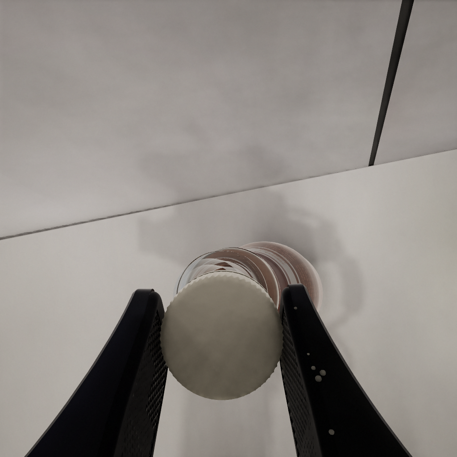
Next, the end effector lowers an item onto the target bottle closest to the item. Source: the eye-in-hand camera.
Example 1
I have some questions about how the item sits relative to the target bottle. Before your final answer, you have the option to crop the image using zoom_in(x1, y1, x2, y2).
zoom_in(120, 190, 370, 440)
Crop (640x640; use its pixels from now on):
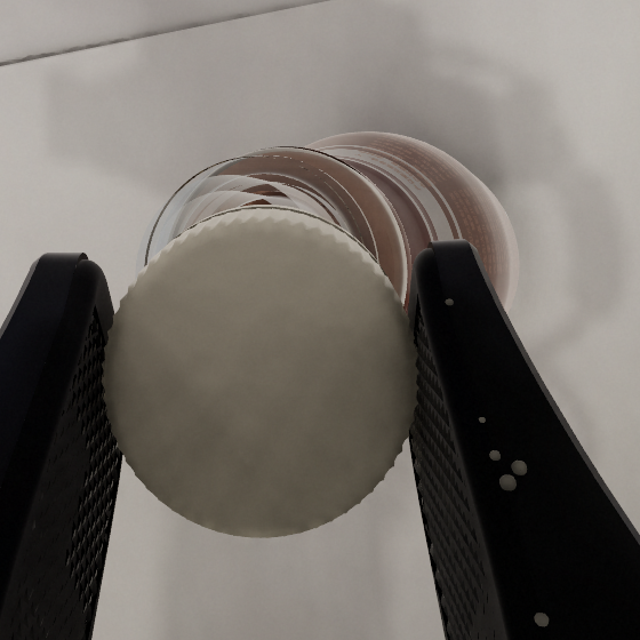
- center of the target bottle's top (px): (226, 274)
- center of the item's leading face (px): (265, 345)
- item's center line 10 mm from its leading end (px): (261, 365)
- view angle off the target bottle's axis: 19.8°
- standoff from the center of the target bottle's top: 9.2 mm
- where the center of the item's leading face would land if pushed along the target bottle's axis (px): (287, 337)
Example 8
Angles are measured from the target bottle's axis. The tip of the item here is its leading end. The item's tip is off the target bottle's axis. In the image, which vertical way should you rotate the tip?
Down
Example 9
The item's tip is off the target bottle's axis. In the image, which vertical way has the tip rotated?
Up
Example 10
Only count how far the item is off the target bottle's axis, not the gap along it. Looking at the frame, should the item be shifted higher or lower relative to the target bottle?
Higher
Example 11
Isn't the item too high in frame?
No
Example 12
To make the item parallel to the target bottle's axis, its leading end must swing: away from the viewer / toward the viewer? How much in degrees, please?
14.0° toward
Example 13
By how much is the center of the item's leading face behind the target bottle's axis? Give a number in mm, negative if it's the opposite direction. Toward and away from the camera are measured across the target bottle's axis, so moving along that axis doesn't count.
-6.5
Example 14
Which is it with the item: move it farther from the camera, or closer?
Move it farther from the camera, 6.5 mm.
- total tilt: 16.7°
